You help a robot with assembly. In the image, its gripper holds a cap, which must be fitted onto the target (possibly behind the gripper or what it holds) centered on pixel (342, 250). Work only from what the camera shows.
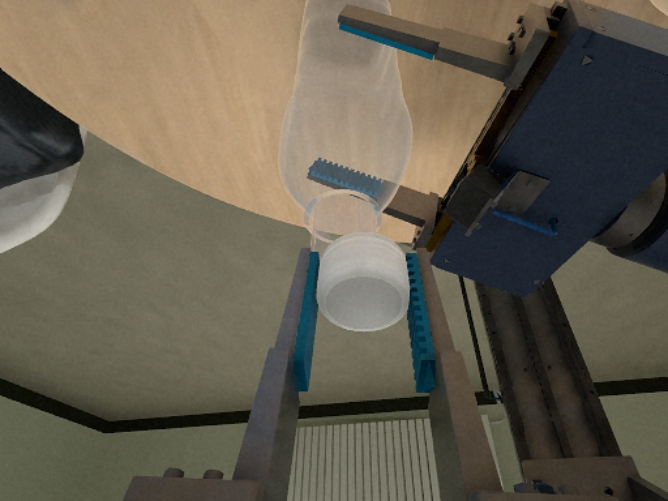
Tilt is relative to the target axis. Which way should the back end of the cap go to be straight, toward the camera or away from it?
Away from the camera, by 12°.
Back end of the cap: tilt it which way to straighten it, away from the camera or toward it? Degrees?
Away from the camera, 12°
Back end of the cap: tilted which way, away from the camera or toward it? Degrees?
Toward the camera, 12°
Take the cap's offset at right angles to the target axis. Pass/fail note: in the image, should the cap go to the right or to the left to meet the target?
To the left
